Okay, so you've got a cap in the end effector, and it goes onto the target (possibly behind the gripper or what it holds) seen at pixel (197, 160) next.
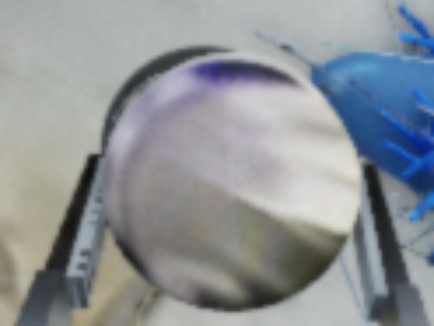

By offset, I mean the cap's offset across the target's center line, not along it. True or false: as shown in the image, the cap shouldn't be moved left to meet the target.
False
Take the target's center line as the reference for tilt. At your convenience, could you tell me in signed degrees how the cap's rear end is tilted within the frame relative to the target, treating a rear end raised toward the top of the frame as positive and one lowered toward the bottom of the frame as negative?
-7.7°
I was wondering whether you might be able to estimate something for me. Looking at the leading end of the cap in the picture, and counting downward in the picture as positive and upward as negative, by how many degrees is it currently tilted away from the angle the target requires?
-7.7°
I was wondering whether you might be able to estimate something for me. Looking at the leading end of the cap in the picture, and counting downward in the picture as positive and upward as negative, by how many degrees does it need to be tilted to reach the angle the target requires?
+7.7°
